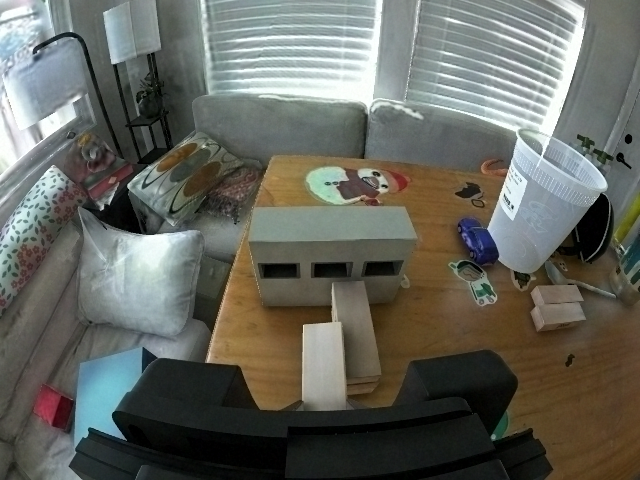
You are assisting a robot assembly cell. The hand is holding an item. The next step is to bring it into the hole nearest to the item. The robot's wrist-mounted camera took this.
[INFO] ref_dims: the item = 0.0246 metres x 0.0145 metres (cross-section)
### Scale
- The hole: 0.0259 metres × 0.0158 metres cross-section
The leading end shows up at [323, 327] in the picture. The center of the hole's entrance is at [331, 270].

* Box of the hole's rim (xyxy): [314, 263, 349, 276]
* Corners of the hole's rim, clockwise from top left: [314, 263], [349, 263], [347, 276], [314, 276]
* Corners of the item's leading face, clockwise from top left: [302, 324], [341, 320], [343, 331], [306, 333]
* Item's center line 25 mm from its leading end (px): [324, 363]
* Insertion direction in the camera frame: [-0.05, -0.71, 0.70]
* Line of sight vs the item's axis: 63 degrees
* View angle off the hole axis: 52 degrees
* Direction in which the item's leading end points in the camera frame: [-0.02, -0.71, 0.71]
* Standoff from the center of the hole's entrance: 47.7 mm
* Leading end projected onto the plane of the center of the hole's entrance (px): [320, 270]

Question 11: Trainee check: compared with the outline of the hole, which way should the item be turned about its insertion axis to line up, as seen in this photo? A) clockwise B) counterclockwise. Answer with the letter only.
A

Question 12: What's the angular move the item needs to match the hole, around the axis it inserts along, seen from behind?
9 degrees clockwise

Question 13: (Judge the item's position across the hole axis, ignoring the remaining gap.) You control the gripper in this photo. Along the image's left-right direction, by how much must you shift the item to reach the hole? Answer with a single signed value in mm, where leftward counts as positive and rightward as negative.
-8.7 mm

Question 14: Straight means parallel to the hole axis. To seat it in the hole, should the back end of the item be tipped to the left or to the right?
right

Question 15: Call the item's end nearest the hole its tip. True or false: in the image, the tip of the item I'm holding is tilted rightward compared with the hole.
True

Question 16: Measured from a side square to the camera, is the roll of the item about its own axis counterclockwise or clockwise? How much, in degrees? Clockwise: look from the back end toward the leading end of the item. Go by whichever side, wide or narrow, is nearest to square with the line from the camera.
6 degrees counterclockwise
